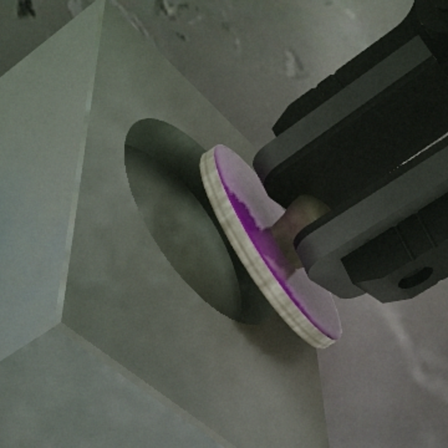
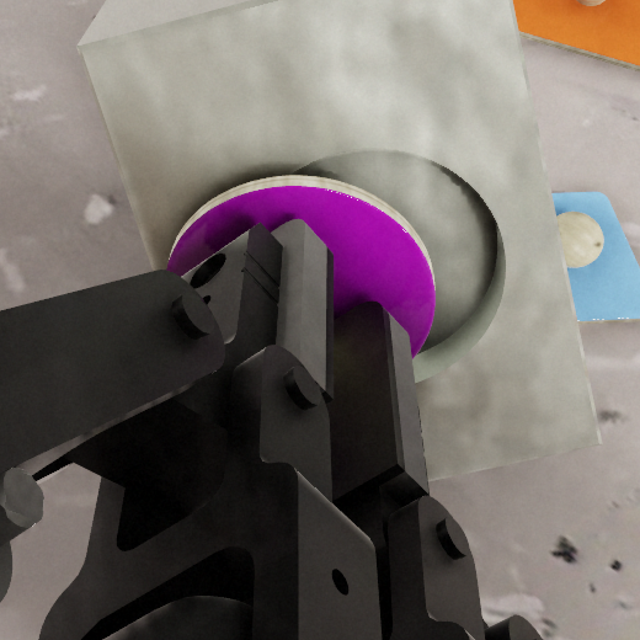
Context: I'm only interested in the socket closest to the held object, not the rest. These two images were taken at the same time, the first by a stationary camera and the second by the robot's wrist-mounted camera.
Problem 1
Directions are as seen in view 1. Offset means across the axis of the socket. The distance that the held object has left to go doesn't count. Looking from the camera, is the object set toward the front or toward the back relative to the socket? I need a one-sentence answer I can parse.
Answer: It is set toward the back.

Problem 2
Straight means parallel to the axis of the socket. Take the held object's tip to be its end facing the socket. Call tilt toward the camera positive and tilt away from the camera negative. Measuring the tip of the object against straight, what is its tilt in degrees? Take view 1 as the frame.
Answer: +10°

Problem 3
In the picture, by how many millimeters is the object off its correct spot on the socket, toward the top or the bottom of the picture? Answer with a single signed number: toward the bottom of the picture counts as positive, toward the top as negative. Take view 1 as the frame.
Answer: +10.7 mm

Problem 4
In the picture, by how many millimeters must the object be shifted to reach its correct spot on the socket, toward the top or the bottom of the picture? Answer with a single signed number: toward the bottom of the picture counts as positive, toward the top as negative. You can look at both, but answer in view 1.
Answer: -10.7 mm
